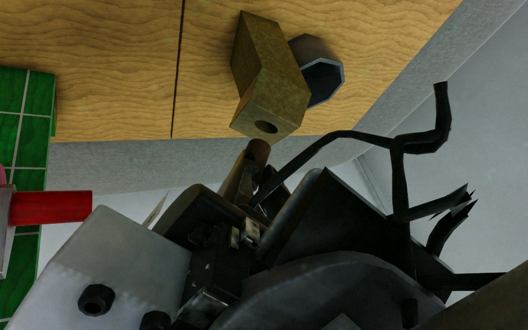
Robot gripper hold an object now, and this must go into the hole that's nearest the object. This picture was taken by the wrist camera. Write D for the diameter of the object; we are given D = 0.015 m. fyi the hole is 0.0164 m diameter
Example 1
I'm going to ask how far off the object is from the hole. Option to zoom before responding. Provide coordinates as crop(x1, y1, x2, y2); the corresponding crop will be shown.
crop(210, 80, 310, 180)
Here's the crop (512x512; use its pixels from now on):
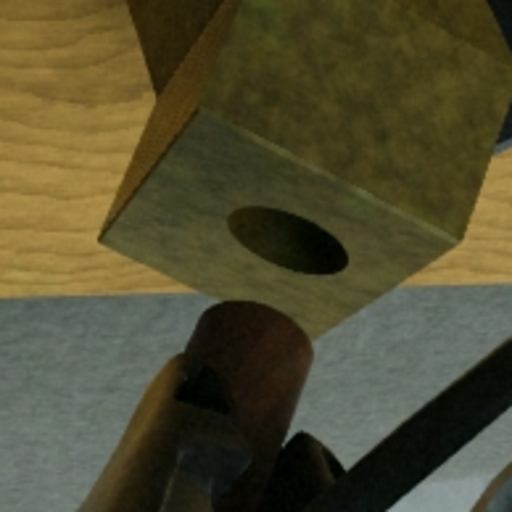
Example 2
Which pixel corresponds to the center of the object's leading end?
(255, 343)
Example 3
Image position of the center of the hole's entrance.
(287, 241)
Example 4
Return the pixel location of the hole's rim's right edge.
(347, 265)
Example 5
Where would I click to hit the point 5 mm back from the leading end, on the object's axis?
(243, 373)
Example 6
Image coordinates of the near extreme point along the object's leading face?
(270, 304)
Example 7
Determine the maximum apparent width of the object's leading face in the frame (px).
124 px
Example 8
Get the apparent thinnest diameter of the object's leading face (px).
81 px
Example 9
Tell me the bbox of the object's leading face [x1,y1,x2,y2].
[196, 298, 314, 386]
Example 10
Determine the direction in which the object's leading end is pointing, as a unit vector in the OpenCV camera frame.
[0.28, -0.74, 0.61]
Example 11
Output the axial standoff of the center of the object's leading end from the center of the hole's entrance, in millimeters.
17 mm
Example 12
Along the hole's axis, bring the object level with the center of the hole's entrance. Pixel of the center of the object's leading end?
(299, 227)
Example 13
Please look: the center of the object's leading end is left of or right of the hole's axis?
Right
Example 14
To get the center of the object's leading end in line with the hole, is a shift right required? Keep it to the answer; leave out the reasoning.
No
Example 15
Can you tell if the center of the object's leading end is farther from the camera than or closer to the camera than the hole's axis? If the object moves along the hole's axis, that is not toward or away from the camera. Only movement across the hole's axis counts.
Closer
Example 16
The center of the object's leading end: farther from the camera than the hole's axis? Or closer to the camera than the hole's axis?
Closer
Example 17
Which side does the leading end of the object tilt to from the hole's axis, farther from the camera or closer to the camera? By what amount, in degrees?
Farther, 20.5 deg
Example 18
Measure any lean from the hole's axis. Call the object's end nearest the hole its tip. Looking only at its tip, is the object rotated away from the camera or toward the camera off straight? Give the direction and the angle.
Away from the camera, 20.5°
